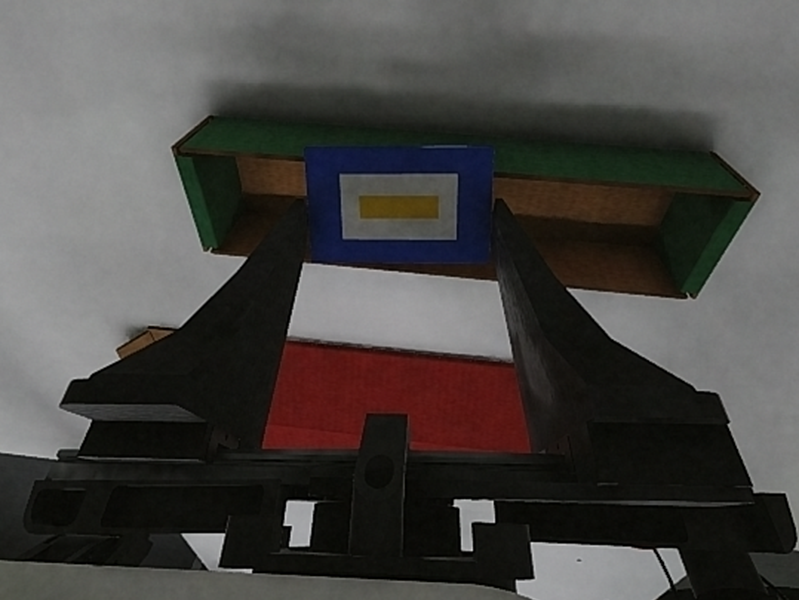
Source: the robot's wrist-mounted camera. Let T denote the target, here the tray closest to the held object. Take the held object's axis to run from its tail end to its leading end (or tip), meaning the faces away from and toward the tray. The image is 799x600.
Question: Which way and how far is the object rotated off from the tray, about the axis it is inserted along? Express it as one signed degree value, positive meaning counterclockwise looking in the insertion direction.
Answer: +4°
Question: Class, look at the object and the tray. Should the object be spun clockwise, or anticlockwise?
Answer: clockwise
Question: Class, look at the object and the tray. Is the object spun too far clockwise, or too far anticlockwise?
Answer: anticlockwise
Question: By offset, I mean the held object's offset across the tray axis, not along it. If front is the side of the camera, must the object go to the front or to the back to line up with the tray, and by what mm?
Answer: To the back, 18.1 mm.
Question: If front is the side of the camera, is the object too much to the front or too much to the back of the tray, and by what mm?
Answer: Too much to the front, 18.1 mm.
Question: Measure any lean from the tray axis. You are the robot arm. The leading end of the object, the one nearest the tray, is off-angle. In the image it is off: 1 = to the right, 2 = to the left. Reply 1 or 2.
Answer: 2
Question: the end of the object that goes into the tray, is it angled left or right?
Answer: left
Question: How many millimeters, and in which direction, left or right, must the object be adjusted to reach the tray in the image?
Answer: 19.6 mm, right
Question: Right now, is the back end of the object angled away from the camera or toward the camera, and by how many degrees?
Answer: Toward the camera, 20 degrees
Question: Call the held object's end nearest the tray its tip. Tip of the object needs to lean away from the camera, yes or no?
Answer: No
